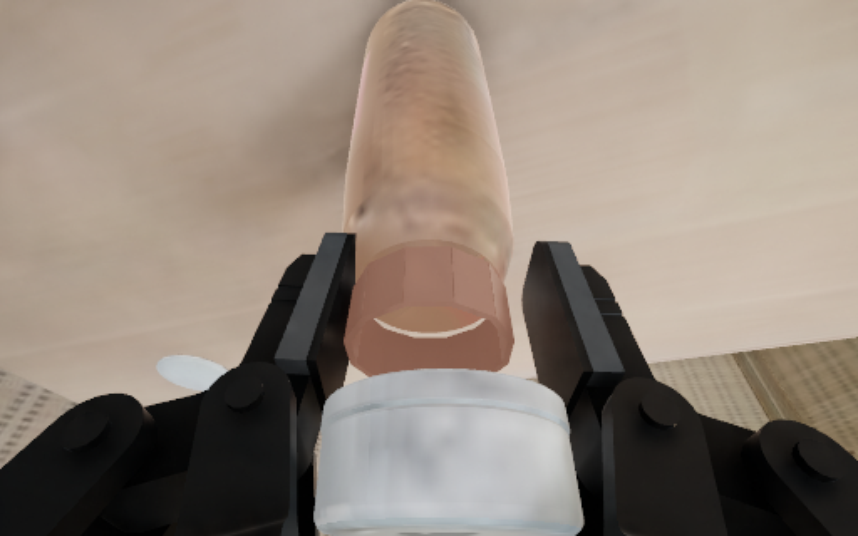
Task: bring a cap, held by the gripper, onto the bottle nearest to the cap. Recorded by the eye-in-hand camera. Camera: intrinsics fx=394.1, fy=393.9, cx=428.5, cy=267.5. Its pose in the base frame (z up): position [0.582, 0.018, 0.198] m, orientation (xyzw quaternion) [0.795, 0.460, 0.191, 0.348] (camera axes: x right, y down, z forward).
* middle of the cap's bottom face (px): (443, 415)
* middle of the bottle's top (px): (429, 353)
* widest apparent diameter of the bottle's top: 170 px
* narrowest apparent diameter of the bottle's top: 90 px
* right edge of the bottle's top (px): (514, 354)
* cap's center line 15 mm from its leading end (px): (444, 516)
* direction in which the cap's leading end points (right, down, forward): [0.01, -0.79, 0.61]
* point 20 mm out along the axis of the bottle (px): (427, 455)
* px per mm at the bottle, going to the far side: 2.5
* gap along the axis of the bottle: 15 mm
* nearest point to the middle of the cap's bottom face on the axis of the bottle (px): (427, 424)
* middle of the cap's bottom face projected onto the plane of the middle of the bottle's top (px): (442, 343)
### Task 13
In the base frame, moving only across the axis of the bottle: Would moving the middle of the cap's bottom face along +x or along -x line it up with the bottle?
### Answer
+x
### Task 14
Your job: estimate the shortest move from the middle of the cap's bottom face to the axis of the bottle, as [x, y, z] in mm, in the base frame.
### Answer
[2.0, -4.3, 0.0]
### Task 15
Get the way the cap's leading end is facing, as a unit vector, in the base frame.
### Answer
[-0.09, 0.04, -1.00]
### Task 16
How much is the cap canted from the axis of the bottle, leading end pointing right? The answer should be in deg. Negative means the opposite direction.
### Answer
0
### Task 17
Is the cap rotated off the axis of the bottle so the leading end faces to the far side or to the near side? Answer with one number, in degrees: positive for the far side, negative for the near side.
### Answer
-6
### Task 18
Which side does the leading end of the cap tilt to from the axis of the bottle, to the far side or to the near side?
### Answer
near side
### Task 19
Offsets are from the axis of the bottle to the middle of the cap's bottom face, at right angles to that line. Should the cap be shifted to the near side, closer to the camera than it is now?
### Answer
No
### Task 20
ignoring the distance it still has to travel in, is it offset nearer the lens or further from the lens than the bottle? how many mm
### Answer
nearer the lens, 4 mm
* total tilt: 6°
